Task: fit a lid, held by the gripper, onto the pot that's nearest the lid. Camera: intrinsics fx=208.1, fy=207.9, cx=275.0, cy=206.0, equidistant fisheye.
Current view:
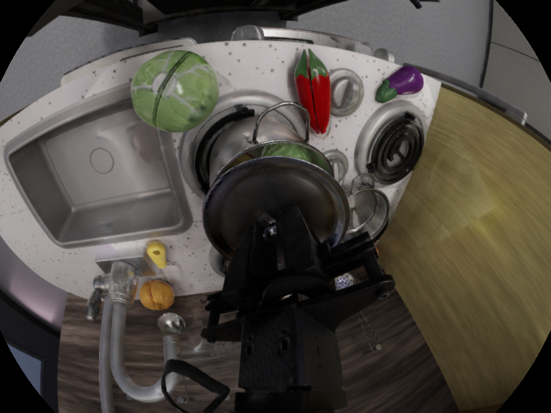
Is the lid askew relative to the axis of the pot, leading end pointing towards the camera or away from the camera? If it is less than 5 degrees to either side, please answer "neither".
away
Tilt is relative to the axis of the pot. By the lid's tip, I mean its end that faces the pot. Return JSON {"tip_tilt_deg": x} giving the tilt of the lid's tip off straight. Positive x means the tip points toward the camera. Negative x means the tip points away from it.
{"tip_tilt_deg": -11}
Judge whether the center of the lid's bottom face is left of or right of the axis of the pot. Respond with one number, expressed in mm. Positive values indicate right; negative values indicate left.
-5.0
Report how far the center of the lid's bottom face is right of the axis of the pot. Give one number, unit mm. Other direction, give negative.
-5.0
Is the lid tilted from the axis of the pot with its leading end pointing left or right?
right
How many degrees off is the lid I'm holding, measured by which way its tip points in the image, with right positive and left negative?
13°
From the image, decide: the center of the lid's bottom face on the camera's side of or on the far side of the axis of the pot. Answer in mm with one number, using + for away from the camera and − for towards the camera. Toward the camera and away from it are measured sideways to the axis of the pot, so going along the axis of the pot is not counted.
3.9
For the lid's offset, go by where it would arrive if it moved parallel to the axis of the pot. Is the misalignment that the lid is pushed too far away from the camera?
Yes
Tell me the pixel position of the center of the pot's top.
(275, 202)
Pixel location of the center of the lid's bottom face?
(275, 222)
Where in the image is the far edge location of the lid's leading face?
(290, 261)
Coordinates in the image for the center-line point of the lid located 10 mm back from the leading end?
(276, 232)
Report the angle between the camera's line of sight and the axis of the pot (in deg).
43
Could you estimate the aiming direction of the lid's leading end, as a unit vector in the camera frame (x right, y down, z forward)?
[0.00, -0.57, 0.82]
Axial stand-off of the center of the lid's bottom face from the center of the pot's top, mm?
13.9 mm
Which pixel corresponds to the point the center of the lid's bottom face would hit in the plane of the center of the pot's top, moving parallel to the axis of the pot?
(270, 208)
